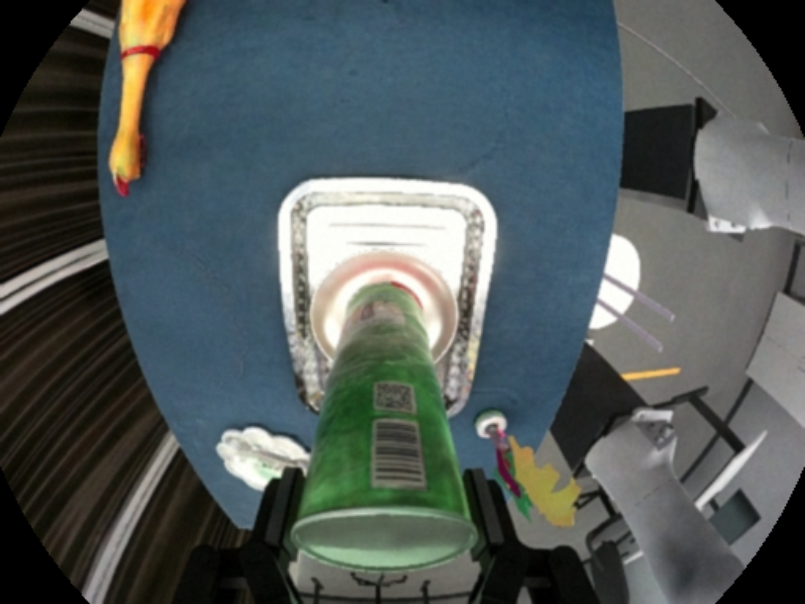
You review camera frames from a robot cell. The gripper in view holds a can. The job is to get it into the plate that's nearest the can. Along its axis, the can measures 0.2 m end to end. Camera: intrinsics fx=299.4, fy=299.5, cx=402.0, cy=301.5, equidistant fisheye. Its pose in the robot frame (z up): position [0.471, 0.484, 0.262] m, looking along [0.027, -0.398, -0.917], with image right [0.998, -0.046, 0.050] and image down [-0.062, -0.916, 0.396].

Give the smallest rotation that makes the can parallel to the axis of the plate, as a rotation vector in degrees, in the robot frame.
[0, 0, 0]

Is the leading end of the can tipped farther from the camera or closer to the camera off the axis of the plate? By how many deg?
0 deg

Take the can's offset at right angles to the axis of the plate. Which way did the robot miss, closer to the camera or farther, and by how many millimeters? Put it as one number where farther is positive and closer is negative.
-7.6 mm

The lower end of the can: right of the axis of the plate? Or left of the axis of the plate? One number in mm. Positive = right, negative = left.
+0.4

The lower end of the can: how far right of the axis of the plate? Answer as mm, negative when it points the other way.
+0.4

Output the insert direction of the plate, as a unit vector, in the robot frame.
[0.00, 0.00, -1.00]

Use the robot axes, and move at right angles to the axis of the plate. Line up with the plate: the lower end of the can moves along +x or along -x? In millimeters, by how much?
-x, 1.0 mm
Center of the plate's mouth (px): (384, 322)
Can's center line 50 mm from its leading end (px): (384, 346)
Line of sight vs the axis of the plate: 27 deg

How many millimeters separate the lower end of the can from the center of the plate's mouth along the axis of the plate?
Hard to tell from this far: about 0 to 12 mm. A closer look would help.
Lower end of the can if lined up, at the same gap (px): (383, 324)
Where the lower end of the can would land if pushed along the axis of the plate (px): (384, 315)
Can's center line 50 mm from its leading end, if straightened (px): (384, 346)
